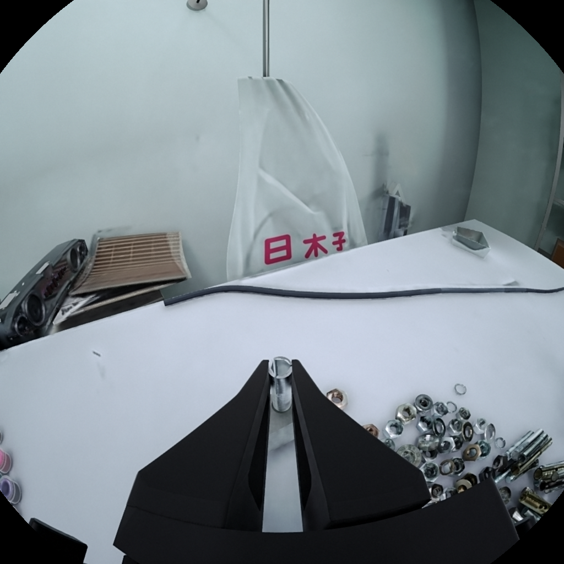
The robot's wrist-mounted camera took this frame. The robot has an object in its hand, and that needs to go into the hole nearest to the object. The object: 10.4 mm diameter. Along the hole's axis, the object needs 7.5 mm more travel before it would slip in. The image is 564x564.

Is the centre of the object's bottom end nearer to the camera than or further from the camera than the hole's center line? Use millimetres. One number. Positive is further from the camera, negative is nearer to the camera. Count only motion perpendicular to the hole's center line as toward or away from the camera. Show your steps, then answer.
Lower end at [281, 403], hole at [281, 404]
Gap along the axis ≈ 7.5 mm
Pushed straight in, it lands at [282, 408]
Its miss has a component of 3.7 px nearer to the camera
Scale that way ≈ 1.42 px/mm
Offset = 3.7 / 1.42 = 2.6 mm
Final answer: -2.6
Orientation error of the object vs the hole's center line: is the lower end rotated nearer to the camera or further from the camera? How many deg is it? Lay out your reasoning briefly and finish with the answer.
If it were straight, the object would be seen about 28° from end-on
It's seen about 19° from end-on
Its top leans 28 - 19 = 9° nearer to the camera, so its lower end points further from the camera
Final answer: 9° further
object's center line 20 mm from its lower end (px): [281, 390]
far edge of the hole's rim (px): [281, 396]
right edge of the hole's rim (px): [291, 404]
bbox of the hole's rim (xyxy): [271, 396, 291, 413]
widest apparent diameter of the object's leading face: 18 px
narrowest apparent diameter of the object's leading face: 16 px
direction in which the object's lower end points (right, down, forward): [0.02, 0.74, 0.68]
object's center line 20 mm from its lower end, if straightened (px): [281, 385]
